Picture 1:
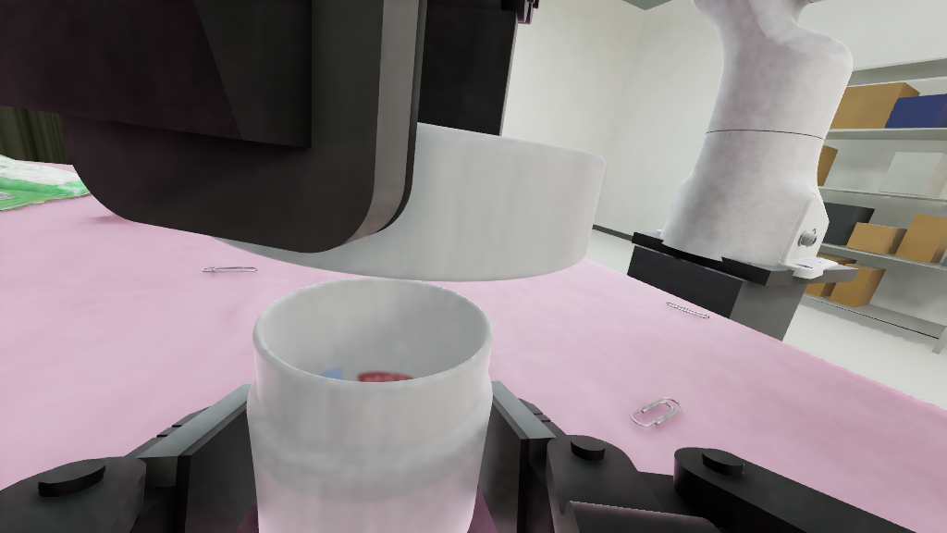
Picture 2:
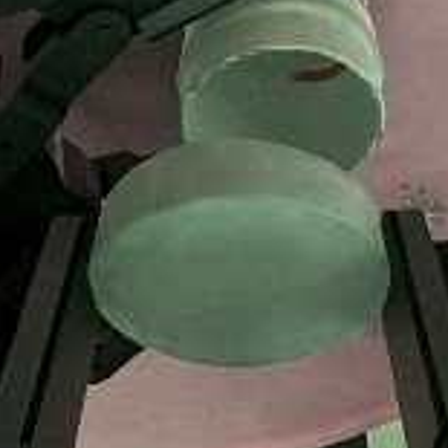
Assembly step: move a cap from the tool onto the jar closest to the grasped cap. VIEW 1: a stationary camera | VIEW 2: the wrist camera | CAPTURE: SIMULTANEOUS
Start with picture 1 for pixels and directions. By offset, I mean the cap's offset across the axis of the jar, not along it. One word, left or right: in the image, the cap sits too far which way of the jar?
right

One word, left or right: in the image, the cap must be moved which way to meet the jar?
left

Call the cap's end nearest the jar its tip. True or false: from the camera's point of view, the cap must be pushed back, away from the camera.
True

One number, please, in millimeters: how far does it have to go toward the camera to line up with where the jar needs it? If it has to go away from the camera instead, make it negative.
-11 mm

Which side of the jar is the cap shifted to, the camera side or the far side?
The camera side, 11 mm.
